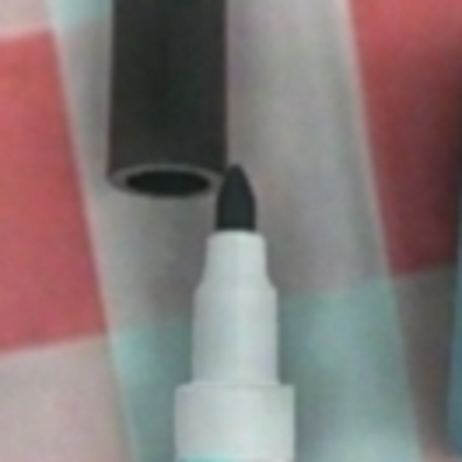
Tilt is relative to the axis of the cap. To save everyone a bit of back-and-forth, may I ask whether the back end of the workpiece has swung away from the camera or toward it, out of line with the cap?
Away
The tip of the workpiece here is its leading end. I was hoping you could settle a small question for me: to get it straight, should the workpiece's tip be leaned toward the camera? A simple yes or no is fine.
No
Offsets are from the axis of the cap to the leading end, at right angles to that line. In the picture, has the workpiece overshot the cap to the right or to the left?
It has overshot to the right.
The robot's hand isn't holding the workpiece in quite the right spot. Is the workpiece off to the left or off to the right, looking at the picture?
It's off to the right.
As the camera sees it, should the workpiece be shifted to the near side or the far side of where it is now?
the far side
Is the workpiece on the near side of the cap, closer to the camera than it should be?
Yes
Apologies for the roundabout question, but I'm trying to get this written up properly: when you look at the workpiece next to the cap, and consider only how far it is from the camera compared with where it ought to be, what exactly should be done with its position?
Move it farther from the camera
